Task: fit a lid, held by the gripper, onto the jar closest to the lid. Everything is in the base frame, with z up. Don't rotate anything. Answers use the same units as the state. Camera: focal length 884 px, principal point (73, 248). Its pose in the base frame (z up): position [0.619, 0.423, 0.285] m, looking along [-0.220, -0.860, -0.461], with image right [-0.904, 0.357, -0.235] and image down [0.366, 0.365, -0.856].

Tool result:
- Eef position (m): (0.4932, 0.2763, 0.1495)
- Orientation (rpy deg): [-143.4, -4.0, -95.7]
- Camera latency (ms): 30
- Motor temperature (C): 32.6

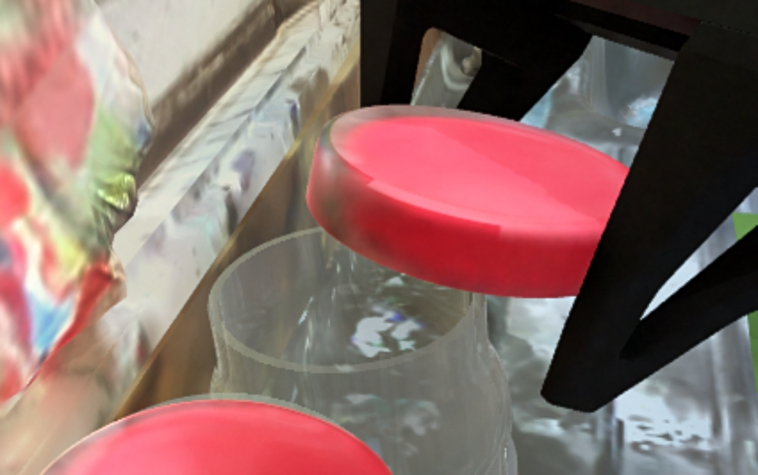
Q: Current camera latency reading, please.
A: 30 ms
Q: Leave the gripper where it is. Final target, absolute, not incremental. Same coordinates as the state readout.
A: (0.4932, 0.2763, 0.1495)
